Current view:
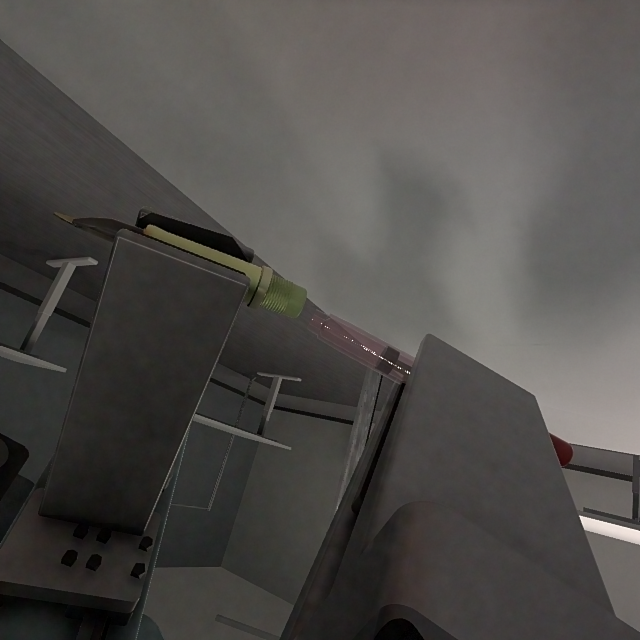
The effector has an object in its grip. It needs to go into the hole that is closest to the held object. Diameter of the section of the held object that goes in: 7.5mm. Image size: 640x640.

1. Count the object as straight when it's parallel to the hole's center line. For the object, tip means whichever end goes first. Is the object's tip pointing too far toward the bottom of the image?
No

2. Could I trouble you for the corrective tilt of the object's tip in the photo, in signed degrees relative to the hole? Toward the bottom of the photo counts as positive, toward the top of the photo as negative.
+7°

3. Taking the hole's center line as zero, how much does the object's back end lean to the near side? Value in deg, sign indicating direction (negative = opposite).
17

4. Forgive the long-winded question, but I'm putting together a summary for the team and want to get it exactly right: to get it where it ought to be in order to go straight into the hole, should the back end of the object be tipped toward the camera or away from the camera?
Away

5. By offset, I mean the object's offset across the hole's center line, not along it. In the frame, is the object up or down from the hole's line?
It's down from the line in the frame.

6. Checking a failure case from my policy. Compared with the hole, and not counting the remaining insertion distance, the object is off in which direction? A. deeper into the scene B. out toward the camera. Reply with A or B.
B

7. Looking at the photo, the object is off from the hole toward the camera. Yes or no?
Yes
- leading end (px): [311, 319]
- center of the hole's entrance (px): [300, 303]
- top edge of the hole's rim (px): [305, 291]
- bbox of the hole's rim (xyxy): [295, 291, 306, 316]
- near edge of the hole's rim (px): [303, 304]
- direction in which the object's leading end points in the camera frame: [-0.88, -0.48, 0.02]
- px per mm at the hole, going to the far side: 0.9
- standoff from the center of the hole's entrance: 2.5 mm
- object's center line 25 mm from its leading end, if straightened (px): [396, 352]
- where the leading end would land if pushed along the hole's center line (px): [302, 315]
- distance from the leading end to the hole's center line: 7.2 mm
